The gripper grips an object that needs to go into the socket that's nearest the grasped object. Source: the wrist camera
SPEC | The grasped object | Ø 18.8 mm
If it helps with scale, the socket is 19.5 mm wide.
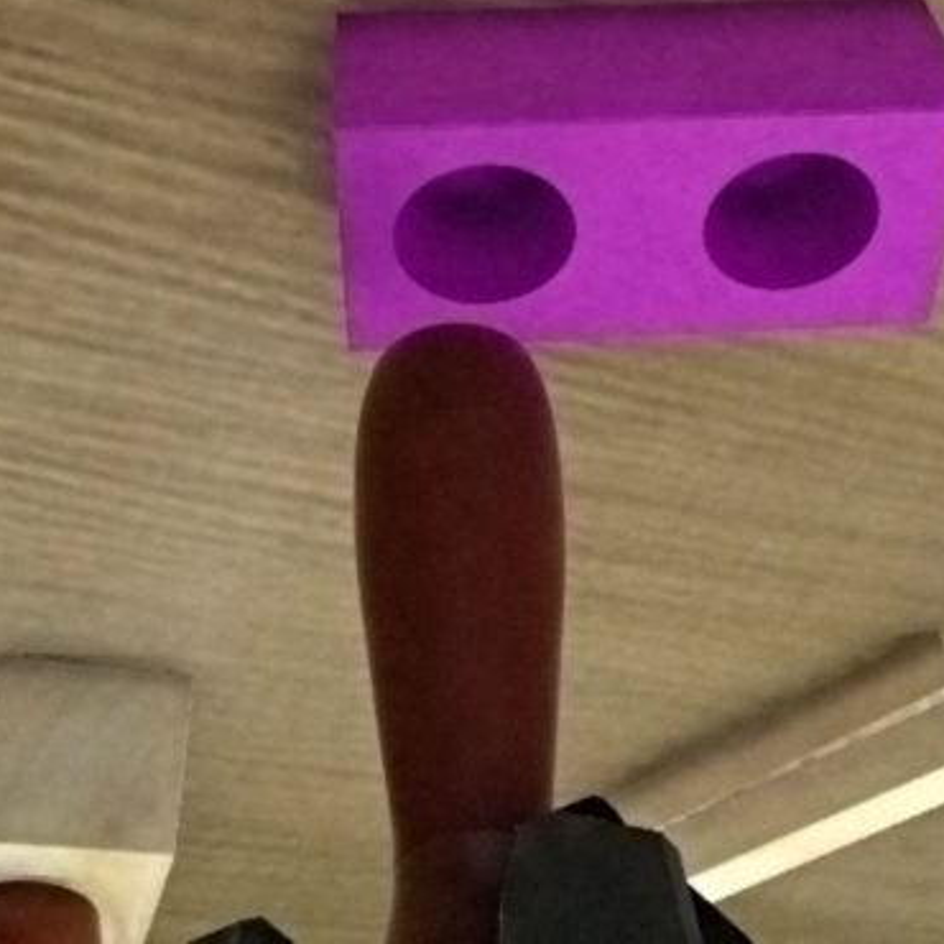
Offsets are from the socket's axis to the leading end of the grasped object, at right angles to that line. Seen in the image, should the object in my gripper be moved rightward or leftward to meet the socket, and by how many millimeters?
Rightward, 4.2 mm
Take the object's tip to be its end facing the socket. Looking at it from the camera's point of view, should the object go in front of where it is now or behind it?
front
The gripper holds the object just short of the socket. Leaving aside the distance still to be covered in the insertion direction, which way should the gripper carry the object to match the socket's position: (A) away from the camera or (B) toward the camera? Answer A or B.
B
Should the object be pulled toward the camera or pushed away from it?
pulled
